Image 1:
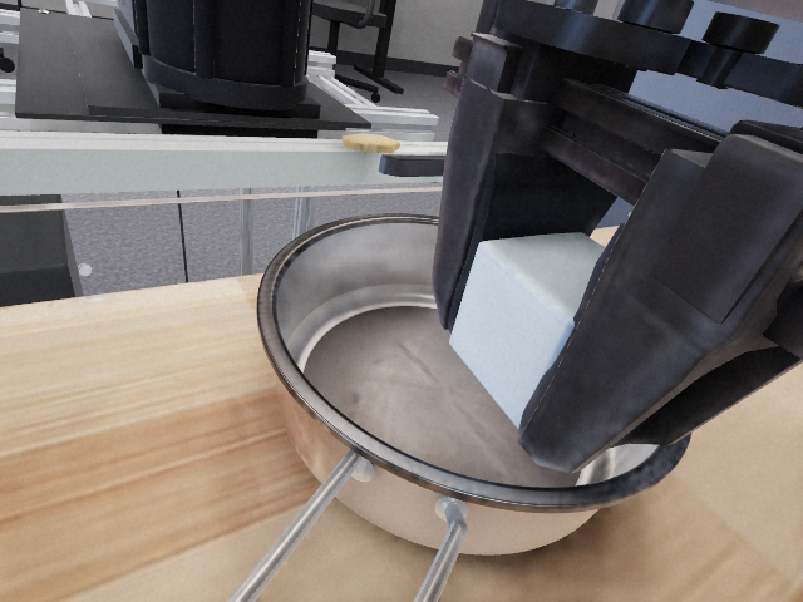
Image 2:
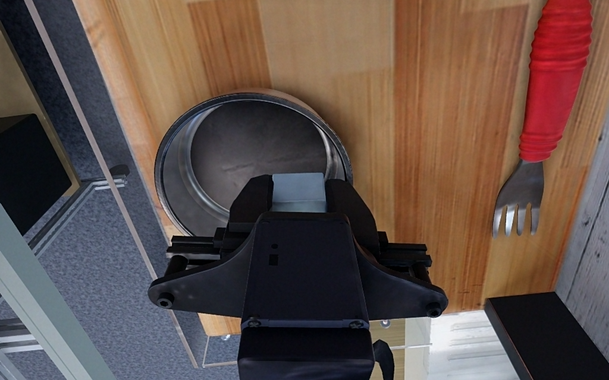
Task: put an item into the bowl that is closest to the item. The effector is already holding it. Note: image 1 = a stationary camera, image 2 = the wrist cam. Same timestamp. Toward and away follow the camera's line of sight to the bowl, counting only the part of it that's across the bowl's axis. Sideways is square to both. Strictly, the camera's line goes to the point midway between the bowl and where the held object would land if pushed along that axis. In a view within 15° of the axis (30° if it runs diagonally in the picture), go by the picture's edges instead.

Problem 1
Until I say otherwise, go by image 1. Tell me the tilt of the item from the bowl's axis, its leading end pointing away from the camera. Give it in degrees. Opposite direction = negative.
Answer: 1.1
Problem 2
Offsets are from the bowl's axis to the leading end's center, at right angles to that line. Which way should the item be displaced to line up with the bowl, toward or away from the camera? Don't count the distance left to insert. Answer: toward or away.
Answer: away
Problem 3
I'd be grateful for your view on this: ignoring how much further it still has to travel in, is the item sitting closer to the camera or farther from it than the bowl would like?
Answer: closer
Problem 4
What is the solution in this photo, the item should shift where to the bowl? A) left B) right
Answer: A
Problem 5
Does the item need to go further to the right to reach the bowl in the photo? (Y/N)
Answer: N
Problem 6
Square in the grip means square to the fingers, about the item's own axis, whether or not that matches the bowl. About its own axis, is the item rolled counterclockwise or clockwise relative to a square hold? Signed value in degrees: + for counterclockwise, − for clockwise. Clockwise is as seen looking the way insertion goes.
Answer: 5.4
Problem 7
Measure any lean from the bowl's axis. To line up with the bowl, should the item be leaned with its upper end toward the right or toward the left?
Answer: Its upper end should be leaned toward the right.
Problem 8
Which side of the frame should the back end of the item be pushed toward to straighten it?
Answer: Right
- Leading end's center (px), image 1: x=531, y=369
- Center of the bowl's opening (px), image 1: x=476, y=309
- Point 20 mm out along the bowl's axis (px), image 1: x=505, y=231
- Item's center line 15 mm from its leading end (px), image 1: x=559, y=307
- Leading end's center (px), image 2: x=299, y=194
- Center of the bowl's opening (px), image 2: x=254, y=189
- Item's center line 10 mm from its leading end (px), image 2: x=298, y=206
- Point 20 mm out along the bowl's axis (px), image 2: x=250, y=213
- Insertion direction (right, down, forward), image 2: [-0.02, -0.53, 0.85]
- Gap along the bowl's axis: 2 mm
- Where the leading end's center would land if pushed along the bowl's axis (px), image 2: x=299, y=191
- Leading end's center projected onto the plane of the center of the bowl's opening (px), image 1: x=527, y=377
